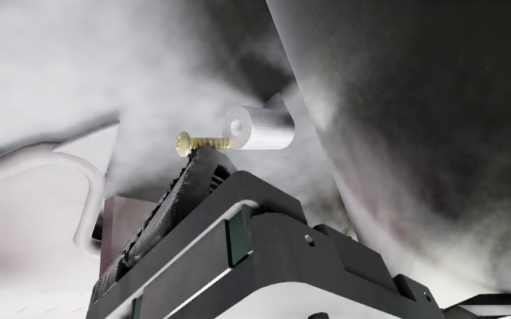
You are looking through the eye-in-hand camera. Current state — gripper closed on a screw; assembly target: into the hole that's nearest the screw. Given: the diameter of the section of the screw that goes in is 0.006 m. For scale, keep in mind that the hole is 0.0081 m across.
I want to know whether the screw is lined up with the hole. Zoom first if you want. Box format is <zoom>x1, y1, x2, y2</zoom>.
<zoom>150, 110, 250, 210</zoom>
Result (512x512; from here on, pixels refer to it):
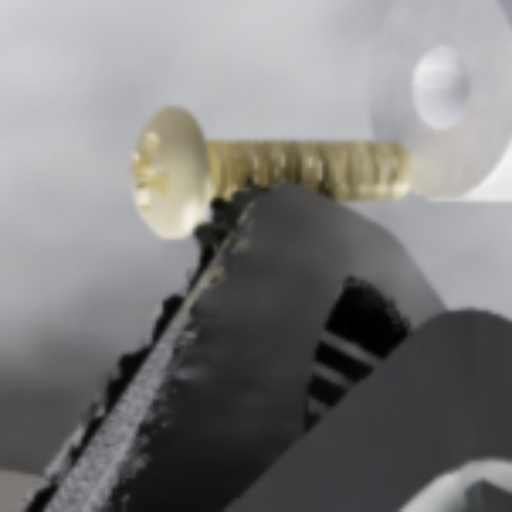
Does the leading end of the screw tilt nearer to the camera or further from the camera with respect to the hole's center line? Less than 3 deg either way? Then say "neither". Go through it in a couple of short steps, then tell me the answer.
Leading end at [393, 170]
20 mm back along its center line: [220, 172]
If it were straight, that would be at [232, 169]
The difference has a component of 13.1 px further from the camera
At about 6.53 px/mm, that's 13.1 / 6.53 = 2.0 mm
Its tail end leans asin(2.0 / 20) = 6° that way, so its leading end points nearer to the camera
Answer: Nearer
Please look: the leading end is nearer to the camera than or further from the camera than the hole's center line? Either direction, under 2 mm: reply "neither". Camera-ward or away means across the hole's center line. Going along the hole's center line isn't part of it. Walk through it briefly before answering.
Leading end at [393, 170], hole at [440, 87]
Gap along the axis ≈ 0.4 mm
Pushed straight in, it lands at [397, 170]
Its miss has a component of 41.5 px further from the camera
Scale that way ≈ 6.84 px/mm
Offset = 41.5 / 6.84 = 6.1 mm
Answer: Further
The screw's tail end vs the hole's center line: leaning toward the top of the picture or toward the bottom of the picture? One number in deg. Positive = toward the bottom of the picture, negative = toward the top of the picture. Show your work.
Leading end at [393, 170]
20 mm back along its center line: [220, 172]
If it were straight, that would be at [232, 169]
The difference has a component of 4.0 px toward the bottom of the picture
At about 10.85 px/mm, that's 4.0 / 10.85 = 0.4 mm
Its tail end leans asin(0.4 / 20) = 1° that way, so its leading end points toward the top of the picture
Answer: 1
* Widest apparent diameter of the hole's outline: 83 px
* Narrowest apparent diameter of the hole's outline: 57 px
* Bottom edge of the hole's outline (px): [439, 129]
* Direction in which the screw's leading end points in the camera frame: [0.75, -0.04, 0.66]
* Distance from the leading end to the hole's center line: 10.3 mm
